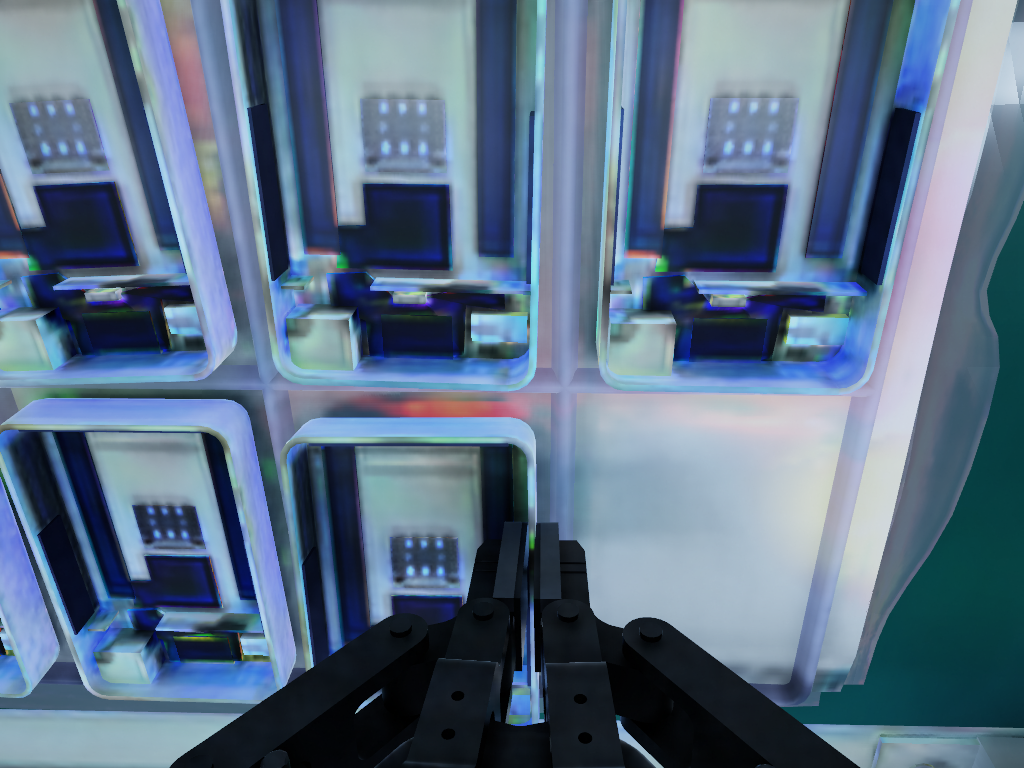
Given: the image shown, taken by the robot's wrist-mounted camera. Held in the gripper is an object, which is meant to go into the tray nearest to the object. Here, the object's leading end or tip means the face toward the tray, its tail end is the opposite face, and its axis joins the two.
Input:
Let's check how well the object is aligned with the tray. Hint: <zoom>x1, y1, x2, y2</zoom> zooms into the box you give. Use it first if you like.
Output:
<zoom>40, 198, 610, 768</zoom>
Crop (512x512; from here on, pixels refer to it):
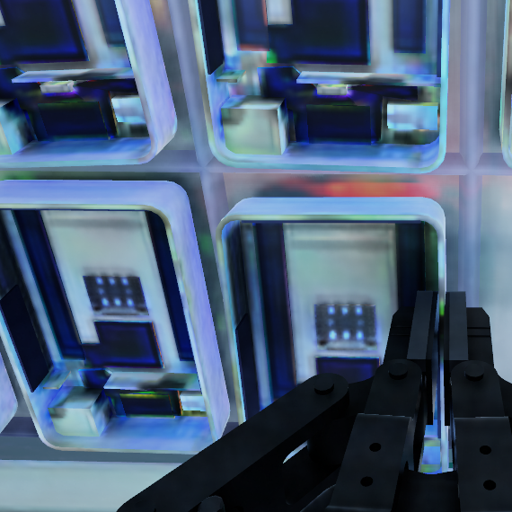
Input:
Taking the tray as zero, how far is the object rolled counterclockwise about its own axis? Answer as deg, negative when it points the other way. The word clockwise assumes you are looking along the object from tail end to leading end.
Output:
+1
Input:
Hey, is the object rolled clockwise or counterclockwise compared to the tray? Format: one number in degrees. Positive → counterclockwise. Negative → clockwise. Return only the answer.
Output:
+1
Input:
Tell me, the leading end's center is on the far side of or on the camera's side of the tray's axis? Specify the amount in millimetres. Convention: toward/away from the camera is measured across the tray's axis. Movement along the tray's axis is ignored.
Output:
0.3 mm to the far side
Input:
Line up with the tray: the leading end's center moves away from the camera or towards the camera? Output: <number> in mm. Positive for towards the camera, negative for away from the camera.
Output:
+0.3
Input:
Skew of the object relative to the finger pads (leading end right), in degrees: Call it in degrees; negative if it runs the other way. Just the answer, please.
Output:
0
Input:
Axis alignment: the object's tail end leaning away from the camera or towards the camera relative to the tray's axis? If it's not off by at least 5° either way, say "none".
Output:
towards
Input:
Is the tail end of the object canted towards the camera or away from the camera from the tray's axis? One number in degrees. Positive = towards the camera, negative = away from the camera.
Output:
+9
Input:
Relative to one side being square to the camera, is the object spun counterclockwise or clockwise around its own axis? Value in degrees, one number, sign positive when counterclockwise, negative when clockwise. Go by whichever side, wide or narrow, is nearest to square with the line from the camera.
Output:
+18
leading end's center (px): (347, 341)
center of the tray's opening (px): (348, 323)
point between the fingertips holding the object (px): (441, 328)
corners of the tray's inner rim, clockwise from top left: (208, 172), (467, 174), (462, 446), (255, 440)
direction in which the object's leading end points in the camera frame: [0.06, -0.29, 0.95]
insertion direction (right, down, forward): [0.05, -0.44, 0.90]
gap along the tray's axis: 8.6 mm
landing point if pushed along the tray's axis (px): (351, 325)
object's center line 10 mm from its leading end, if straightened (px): (343, 362)
